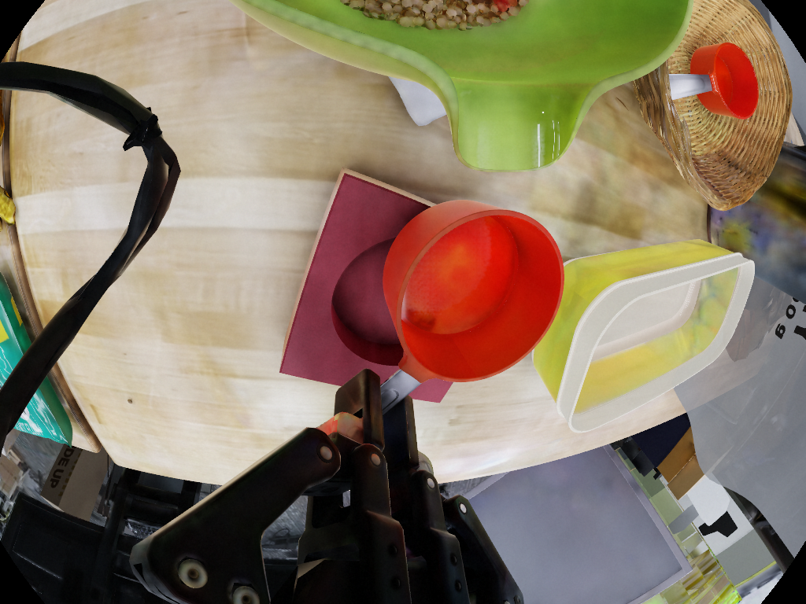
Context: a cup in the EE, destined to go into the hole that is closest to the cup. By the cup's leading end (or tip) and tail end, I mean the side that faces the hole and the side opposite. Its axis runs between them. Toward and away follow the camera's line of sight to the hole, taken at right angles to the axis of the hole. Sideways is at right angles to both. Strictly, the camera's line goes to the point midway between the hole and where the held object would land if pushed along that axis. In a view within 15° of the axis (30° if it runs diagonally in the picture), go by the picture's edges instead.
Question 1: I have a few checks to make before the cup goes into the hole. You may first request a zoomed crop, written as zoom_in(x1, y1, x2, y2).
zoom_in(240, 40, 680, 480)
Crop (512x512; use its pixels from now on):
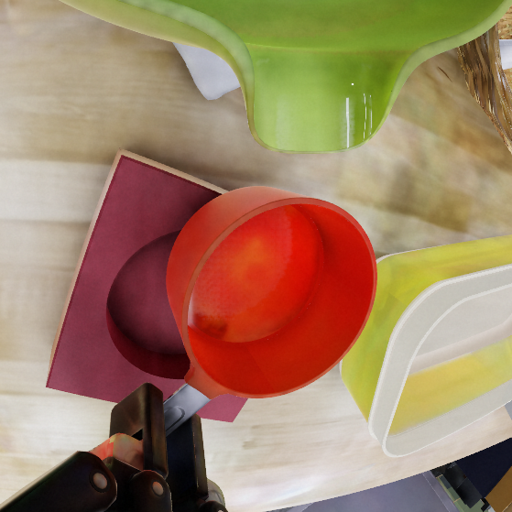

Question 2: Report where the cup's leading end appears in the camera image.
(251, 272)

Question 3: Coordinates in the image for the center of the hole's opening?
(193, 311)

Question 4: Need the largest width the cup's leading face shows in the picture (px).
171

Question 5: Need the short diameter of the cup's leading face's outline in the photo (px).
148

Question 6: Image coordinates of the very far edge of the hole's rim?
(231, 365)

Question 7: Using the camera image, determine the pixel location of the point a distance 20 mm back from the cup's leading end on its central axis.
(273, 292)

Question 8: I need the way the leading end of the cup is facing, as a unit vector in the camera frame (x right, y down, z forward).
[-0.24, -0.42, 0.87]

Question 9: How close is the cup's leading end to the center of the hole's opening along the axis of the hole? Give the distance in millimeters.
5.0 mm

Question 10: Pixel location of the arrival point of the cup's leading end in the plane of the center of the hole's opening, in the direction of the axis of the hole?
(247, 267)

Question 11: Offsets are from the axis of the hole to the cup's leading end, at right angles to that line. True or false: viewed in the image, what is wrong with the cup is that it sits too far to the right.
True

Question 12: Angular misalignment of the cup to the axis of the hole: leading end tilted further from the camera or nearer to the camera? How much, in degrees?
1° further

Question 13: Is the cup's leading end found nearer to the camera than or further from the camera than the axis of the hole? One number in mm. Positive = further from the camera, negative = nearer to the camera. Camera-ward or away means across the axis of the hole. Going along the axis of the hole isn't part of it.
-4.2

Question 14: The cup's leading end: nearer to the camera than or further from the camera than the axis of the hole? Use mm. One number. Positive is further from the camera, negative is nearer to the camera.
-4.2

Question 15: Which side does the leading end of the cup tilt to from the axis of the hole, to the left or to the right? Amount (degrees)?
3° left

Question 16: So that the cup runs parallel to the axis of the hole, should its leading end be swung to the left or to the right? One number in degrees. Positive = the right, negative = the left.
+3
